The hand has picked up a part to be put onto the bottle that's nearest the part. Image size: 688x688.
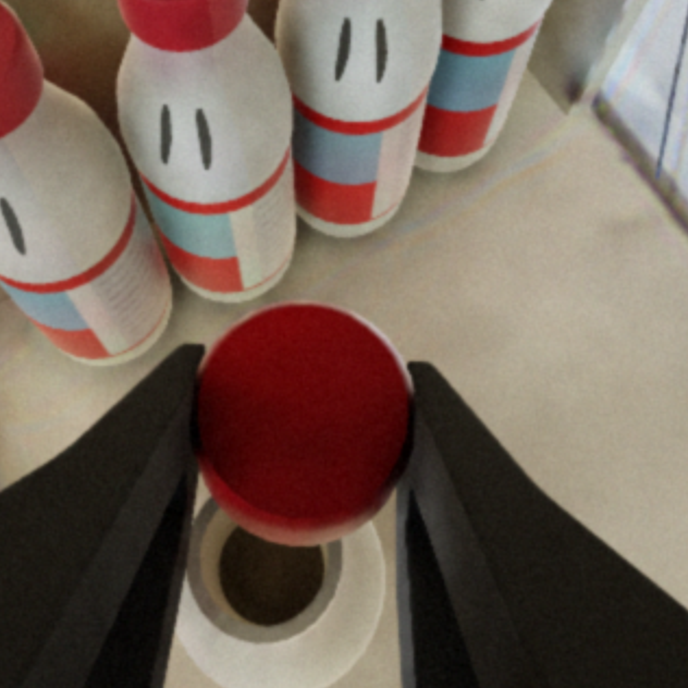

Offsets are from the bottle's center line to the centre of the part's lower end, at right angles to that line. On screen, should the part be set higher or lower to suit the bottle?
lower
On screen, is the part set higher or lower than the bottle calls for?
higher
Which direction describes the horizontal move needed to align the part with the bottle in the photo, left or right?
Left
